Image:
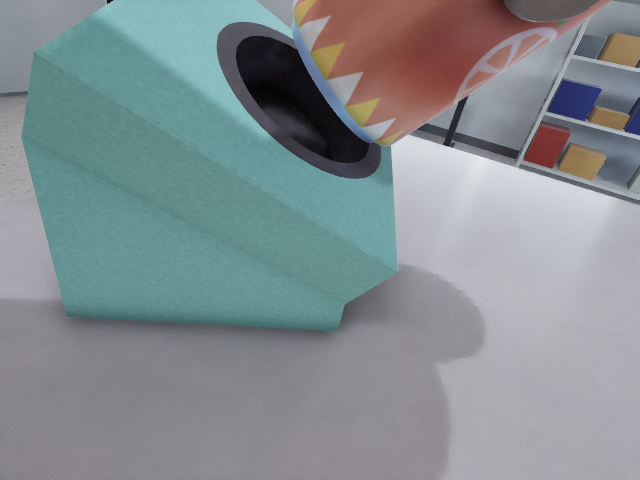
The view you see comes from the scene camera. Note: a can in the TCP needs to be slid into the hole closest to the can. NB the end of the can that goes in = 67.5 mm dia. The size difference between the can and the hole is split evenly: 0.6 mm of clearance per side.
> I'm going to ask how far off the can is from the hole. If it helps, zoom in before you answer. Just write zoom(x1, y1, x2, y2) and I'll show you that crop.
zoom(180, 0, 490, 310)
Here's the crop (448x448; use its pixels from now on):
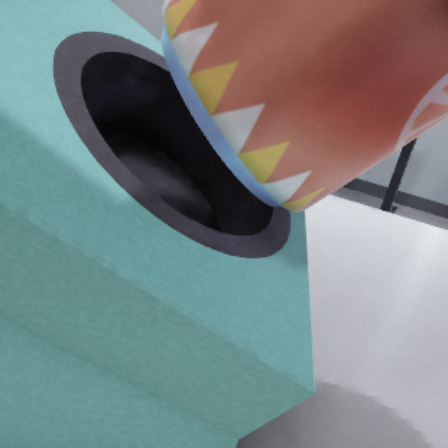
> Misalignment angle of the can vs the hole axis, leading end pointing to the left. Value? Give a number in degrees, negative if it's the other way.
12
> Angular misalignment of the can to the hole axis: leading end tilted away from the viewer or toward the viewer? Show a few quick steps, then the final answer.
If it were straight, the can would be seen about 68° from end-on
It's seen about 79° from end-on
Its rear end leans 79 - 68 = 11° away from the viewer, so its leading end points toward the viewer
Answer: toward
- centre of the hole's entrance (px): (187, 141)
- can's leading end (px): (223, 123)
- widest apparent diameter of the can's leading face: 208 px
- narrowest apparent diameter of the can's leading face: 41 px
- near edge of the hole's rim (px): (147, 188)
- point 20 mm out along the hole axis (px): (230, 87)
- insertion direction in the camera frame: [-0.60, 0.49, 0.63]
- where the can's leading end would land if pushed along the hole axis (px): (201, 150)
